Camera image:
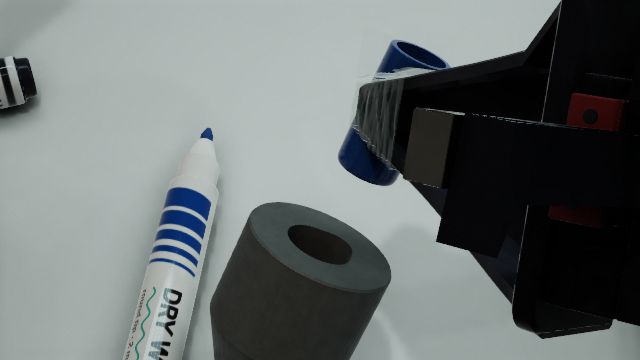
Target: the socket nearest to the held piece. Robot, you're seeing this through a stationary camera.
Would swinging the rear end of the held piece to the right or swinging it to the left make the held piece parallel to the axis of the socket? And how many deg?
0.2° right

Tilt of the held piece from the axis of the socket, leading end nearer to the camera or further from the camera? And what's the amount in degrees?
0.1° nearer

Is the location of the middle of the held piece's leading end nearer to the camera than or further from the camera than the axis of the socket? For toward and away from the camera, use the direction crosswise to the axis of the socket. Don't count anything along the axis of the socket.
Further

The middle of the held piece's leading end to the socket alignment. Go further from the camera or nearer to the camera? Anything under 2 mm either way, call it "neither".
Nearer

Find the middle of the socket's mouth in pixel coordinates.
[321, 244]

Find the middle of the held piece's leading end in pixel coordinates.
[367, 170]

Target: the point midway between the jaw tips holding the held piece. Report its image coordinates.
[384, 88]

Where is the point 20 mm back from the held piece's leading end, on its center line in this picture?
[403, 95]

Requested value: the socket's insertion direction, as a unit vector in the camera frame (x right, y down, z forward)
[-0.40, 0.84, 0.36]

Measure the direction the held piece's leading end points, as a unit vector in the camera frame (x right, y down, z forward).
[-0.40, 0.84, 0.36]

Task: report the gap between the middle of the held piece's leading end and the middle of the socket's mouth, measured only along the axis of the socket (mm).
19.7

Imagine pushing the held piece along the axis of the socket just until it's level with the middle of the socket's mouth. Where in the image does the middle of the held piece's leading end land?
[333, 239]

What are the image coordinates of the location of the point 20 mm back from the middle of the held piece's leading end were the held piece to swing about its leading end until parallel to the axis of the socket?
[404, 96]
